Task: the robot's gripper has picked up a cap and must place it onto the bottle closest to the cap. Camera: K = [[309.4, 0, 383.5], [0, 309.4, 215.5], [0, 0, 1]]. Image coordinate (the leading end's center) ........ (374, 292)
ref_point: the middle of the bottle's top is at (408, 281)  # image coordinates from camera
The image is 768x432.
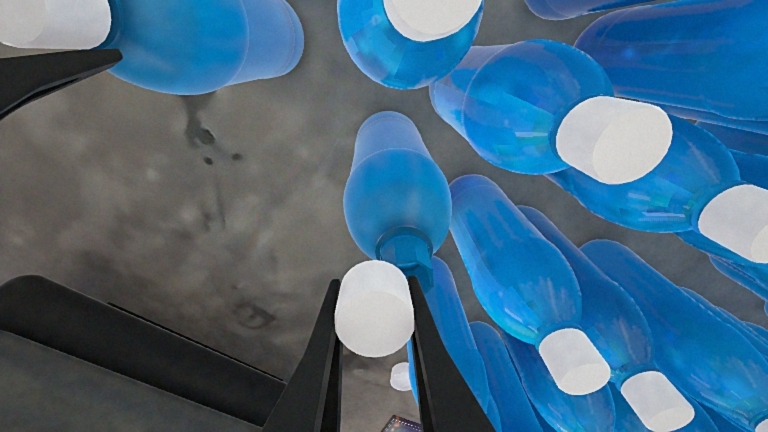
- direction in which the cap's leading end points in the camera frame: [-0.03, -0.27, 0.96]
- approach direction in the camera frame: [-0.03, -0.46, 0.89]
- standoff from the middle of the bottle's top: 10 mm
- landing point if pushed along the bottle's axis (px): (374, 278)
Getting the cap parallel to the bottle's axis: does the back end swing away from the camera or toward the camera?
away
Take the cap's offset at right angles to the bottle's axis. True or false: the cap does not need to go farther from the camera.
False
